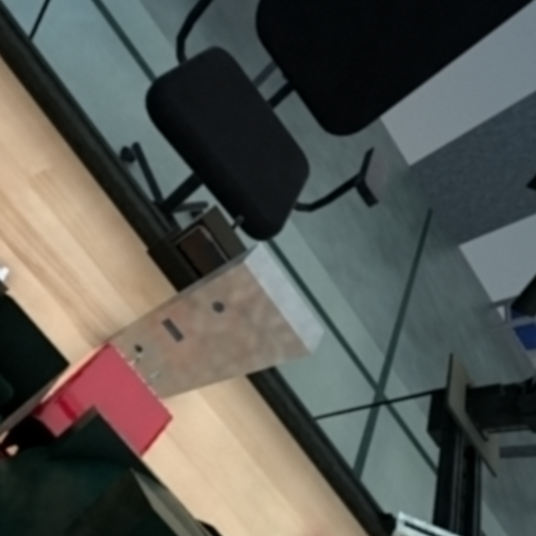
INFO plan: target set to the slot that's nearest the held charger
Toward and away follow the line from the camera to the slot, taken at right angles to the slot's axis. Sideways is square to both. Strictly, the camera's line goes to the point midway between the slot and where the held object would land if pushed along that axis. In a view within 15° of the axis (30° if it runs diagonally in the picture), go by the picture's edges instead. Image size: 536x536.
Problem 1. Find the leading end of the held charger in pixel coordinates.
(150, 363)
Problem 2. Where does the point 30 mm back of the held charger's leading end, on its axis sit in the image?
(111, 404)
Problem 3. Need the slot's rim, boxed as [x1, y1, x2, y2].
[160, 317, 185, 342]
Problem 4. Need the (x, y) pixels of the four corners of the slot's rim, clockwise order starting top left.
(160, 322), (168, 317), (185, 338), (177, 342)
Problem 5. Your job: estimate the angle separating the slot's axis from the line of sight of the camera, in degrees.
49 deg
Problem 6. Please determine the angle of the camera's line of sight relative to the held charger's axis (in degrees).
61 deg
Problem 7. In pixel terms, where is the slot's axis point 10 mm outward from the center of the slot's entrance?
(163, 341)
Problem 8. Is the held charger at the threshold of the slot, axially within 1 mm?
No
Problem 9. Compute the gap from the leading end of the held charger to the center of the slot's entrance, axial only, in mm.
24.4 mm
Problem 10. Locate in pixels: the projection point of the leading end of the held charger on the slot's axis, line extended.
(148, 357)
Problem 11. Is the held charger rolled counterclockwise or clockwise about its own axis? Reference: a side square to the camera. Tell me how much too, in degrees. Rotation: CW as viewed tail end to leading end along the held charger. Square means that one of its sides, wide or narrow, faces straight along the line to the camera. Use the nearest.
Clockwise, 14 deg
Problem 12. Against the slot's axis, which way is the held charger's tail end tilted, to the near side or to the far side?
Far side
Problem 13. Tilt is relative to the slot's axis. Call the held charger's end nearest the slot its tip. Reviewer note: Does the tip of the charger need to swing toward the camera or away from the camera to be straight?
The tip needs to swing 6° away from the camera.
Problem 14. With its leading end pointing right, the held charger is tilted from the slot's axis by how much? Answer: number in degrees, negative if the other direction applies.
2
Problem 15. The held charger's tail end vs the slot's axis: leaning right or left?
Left
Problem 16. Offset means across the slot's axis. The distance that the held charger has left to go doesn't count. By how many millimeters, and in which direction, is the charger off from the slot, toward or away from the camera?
2.8 mm away from the camera
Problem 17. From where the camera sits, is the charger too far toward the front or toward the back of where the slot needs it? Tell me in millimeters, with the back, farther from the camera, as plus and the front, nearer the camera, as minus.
+2.8 mm
